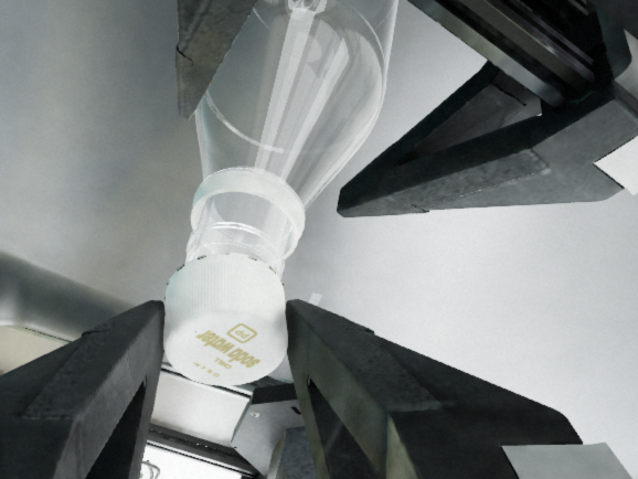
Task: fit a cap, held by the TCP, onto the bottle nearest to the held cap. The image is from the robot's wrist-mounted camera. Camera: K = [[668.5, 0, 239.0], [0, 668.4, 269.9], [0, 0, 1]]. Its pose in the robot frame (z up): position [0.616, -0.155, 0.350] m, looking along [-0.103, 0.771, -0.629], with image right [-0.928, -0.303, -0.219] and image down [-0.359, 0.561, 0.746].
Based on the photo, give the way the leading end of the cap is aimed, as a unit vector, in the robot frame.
[0.20, 0.17, -0.97]
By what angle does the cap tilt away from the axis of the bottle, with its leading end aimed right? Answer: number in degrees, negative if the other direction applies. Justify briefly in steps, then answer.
Leading end at (225, 295)
10 mm back along its center line: (225, 324)
If it were straight, that would be at (215, 326)
The difference has a component of 8.9 px right
At about 4.06 px/mm, that's 8.9 / 4.06 = 2.2 mm
Its rear end leans asin(2.2 / 10) = 13° that way, so its leading end points left
=> -13
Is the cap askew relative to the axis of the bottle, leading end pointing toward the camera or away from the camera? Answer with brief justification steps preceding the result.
Leading end at (225, 295)
10 mm back along its center line: (225, 324)
If it were straight, that would be at (215, 326)
The difference has a component of 3.2 px toward the camera
At about 2.28 px/mm, that's 3.2 / 2.28 = 1.4 mm
Its rear end leans asin(1.4 / 10) = 8° that way, so its leading end points away from the camera
=> Away
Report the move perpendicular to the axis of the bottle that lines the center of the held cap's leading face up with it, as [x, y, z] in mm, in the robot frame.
[0.5, -1.6, 0.0]
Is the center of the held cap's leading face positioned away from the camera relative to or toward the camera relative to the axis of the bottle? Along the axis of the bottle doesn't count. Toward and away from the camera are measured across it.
Away
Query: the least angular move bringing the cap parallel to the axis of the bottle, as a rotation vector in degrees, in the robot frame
[-10, 12, 0]
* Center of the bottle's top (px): (230, 272)
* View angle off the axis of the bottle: 51°
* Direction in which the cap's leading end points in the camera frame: [-0.03, -0.70, 0.71]
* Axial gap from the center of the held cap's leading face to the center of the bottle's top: 6.3 mm
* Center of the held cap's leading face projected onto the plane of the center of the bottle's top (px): (230, 276)
